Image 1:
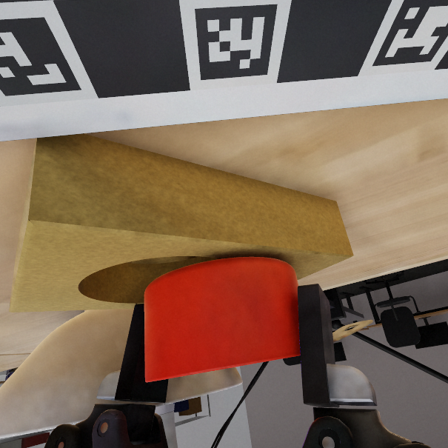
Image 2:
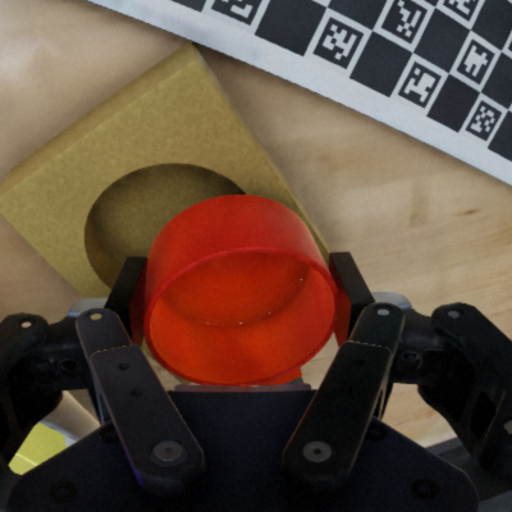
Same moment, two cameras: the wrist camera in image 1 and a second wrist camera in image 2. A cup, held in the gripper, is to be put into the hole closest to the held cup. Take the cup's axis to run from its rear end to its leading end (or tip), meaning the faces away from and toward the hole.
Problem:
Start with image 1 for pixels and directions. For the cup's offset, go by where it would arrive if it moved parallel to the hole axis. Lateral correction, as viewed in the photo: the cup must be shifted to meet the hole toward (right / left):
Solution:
Left
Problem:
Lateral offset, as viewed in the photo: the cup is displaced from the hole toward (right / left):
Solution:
Right
